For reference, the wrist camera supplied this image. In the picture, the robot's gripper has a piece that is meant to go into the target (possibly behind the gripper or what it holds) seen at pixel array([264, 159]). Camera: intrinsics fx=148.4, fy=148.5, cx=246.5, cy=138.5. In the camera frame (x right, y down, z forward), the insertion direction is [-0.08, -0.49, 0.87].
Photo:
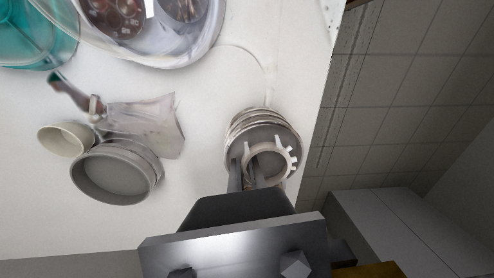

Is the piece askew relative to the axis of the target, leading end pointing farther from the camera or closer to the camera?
farther

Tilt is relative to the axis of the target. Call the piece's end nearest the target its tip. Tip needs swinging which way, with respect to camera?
Toward the camera.

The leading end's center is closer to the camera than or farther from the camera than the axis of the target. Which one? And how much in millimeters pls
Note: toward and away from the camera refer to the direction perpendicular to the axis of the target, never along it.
farther, 1 mm
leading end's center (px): (265, 162)
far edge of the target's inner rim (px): (271, 185)
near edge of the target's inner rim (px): (254, 126)
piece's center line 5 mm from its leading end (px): (266, 165)
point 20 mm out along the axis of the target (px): (269, 176)
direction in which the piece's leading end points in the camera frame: [-0.07, -0.44, 0.90]
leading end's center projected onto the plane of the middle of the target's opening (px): (264, 159)
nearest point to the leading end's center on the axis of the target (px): (264, 161)
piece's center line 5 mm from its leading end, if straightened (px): (266, 166)
